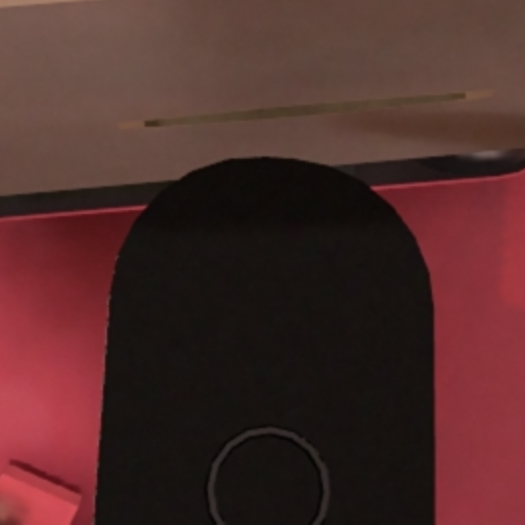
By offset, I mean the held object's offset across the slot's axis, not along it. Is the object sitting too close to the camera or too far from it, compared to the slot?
Too close

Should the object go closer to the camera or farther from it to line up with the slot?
Farther

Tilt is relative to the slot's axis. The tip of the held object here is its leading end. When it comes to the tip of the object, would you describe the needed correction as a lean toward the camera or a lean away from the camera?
Toward

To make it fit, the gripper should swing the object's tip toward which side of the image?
Left

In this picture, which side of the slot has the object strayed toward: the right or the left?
It has strayed toward the left.
